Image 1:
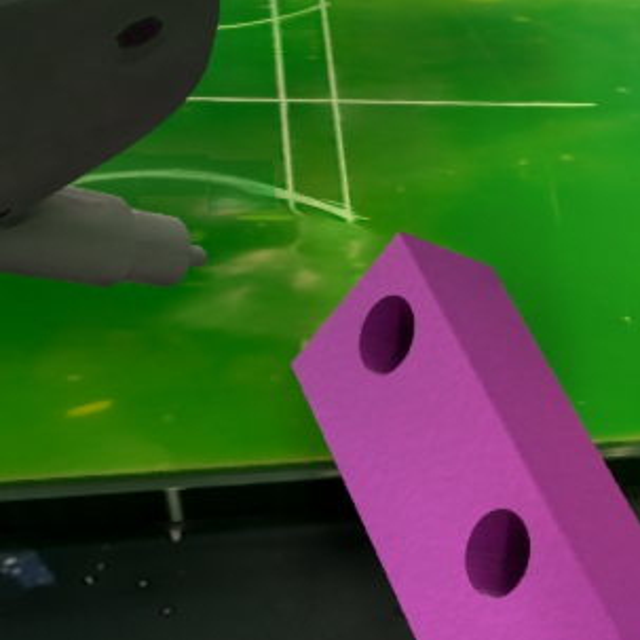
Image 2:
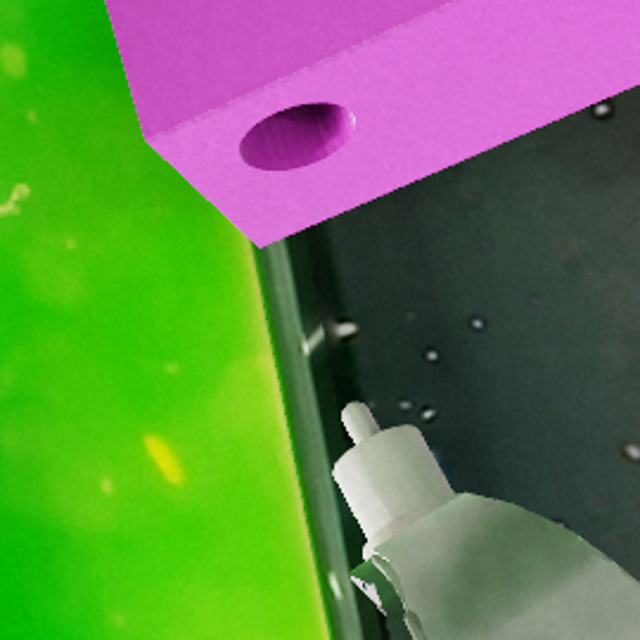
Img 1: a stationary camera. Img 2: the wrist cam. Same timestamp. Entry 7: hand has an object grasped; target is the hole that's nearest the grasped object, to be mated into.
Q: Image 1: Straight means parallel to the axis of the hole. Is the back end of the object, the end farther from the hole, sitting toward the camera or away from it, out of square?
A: Toward the camera

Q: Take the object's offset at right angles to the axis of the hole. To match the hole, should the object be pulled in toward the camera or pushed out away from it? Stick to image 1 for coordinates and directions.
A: Pulled in

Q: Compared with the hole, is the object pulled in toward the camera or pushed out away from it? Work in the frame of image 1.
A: Pushed out

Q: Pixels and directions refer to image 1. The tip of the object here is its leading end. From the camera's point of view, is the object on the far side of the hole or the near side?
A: The far side

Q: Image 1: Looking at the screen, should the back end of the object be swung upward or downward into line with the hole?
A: upward

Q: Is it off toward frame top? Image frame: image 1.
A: Yes
